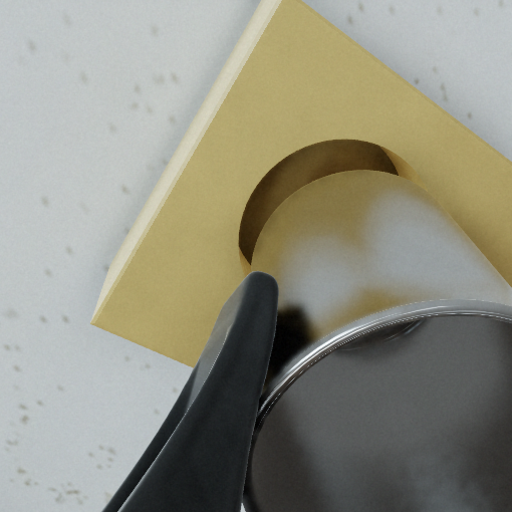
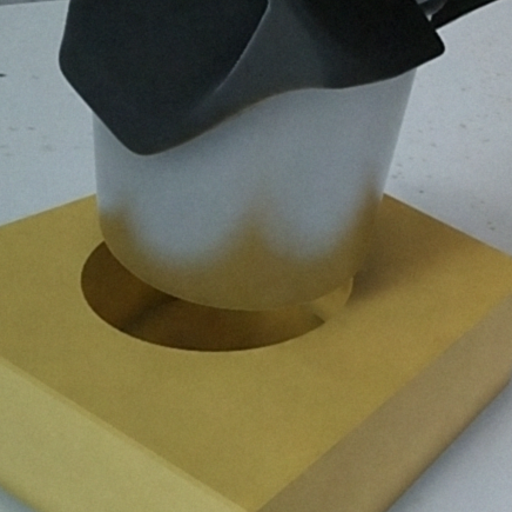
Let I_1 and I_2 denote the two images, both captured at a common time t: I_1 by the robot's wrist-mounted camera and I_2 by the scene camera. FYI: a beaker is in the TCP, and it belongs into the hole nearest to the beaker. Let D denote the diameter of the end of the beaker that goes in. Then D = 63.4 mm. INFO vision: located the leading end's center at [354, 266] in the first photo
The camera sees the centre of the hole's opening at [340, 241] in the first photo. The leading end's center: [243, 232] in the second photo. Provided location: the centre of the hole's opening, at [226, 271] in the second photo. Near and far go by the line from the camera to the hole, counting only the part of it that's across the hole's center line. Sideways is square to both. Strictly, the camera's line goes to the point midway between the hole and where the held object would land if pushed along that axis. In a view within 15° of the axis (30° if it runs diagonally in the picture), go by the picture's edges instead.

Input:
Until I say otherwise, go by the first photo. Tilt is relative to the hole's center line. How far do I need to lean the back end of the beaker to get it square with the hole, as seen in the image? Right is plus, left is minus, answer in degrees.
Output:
5°
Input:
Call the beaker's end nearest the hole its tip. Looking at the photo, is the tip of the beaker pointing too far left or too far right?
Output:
It's pointing too far right.
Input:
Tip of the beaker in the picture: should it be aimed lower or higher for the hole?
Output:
lower
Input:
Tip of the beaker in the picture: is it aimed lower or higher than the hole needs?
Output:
higher
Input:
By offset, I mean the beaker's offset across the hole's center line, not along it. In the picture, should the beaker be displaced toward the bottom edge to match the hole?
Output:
No
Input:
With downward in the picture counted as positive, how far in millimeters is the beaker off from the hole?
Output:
+3.8 mm
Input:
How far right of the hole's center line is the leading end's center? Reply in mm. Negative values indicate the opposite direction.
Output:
1.6
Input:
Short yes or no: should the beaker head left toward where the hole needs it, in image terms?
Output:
Yes
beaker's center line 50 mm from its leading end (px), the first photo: [391, 366]
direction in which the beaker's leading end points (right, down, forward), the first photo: [-0.15, -0.49, 0.86]
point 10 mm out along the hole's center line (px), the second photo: [225, 241]
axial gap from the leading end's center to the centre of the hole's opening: 12.1 mm
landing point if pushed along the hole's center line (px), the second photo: [243, 270]
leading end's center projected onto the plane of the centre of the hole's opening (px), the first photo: [345, 252]
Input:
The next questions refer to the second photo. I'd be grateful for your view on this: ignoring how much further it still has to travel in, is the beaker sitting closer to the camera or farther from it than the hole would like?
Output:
farther
